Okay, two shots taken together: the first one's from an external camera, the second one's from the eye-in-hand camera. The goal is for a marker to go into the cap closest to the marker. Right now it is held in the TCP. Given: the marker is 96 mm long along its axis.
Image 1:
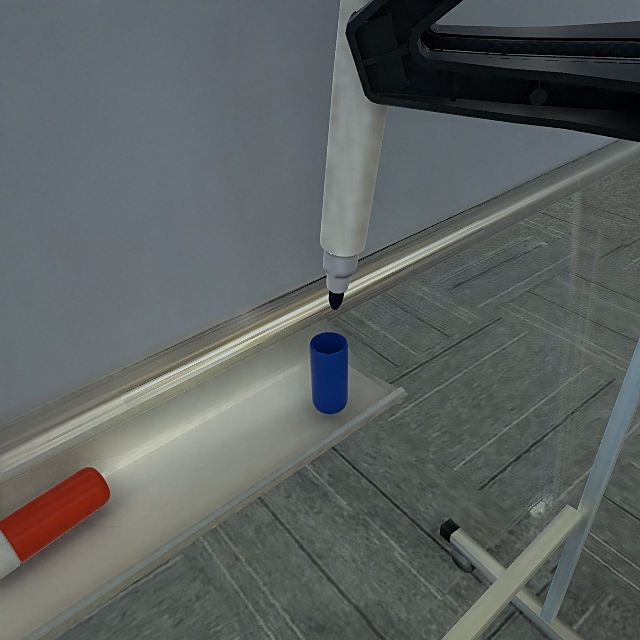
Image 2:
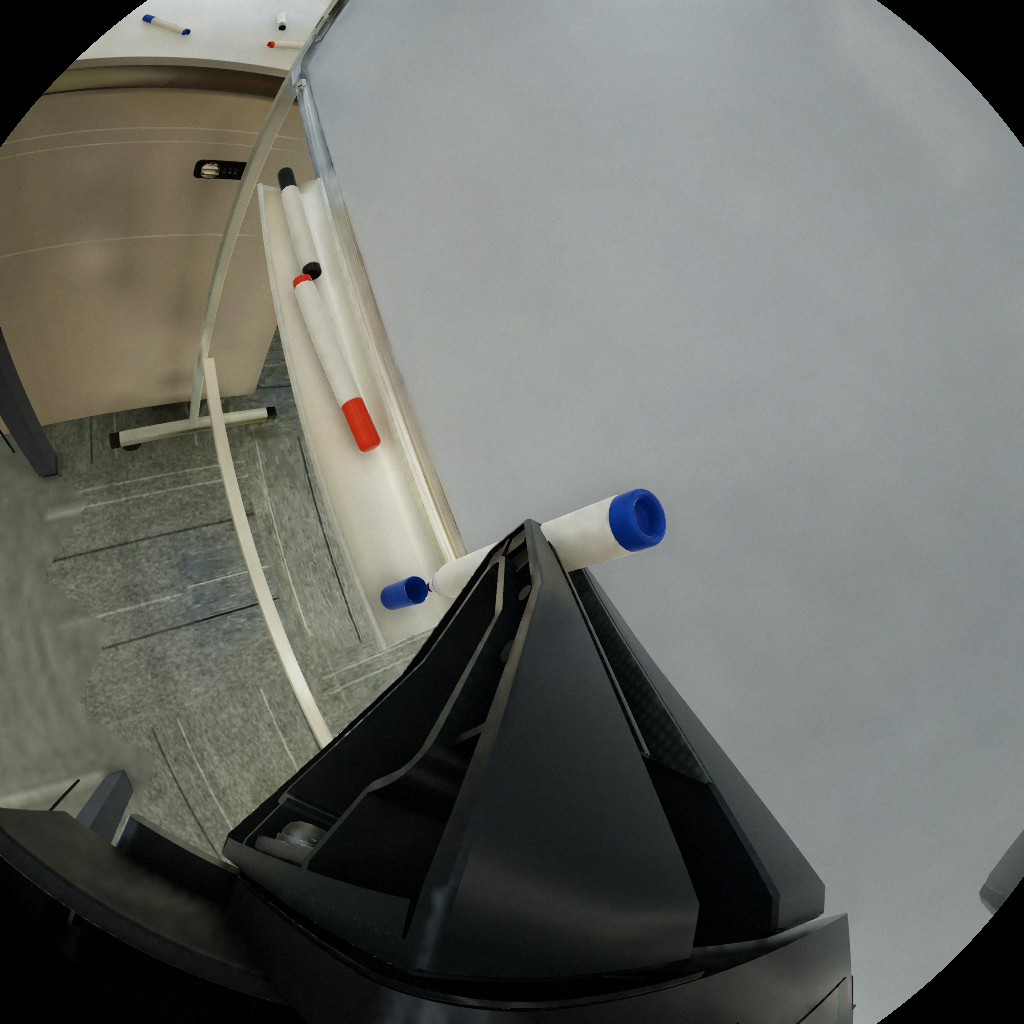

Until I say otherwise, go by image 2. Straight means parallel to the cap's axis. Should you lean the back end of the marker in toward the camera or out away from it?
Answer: away
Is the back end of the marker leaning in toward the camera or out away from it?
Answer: toward
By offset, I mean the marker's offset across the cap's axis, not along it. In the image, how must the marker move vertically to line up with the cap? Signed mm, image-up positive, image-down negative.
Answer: +0.7 mm
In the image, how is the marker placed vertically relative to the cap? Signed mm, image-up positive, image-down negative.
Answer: -0.7 mm
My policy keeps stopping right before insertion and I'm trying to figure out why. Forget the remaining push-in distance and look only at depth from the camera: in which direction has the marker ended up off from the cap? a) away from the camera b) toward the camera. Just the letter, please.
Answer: b
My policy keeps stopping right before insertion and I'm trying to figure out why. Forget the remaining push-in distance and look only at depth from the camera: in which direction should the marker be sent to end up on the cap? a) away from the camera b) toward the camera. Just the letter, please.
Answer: a
